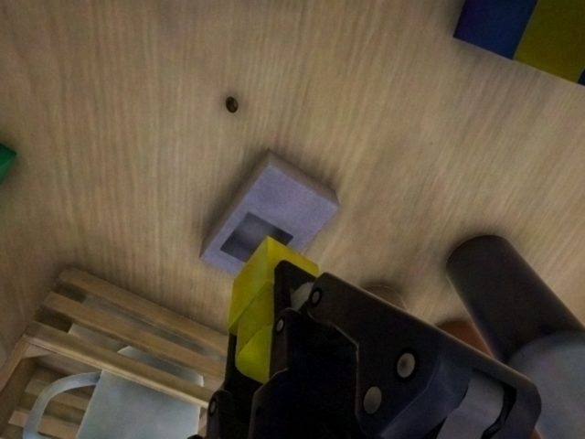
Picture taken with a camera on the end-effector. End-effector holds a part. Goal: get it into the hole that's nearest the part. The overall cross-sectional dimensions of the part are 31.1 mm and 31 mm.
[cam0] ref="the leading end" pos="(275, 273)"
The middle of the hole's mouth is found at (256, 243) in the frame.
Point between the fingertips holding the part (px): (274, 301)
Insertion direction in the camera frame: [-0.06, -0.53, 0.84]
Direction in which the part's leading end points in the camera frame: [-0.06, -0.43, 0.90]
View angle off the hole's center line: 36 degrees
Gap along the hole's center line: 42.2 mm
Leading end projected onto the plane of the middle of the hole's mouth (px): (273, 227)

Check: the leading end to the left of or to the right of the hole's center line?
Right

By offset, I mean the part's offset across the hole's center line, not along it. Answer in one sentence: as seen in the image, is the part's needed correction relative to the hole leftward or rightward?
Its needed correction is leftward.

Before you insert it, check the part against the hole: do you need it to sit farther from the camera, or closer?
Farther

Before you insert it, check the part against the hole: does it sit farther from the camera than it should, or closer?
Closer

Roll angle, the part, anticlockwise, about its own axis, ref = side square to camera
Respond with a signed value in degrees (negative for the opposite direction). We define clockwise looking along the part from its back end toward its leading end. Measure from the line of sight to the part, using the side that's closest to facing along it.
-36

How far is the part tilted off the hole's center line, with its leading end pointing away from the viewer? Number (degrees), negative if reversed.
7

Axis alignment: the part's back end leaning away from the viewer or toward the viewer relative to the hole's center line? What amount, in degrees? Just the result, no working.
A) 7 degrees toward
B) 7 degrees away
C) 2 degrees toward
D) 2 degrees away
A

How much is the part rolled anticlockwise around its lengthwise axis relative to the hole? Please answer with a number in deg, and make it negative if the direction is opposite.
0
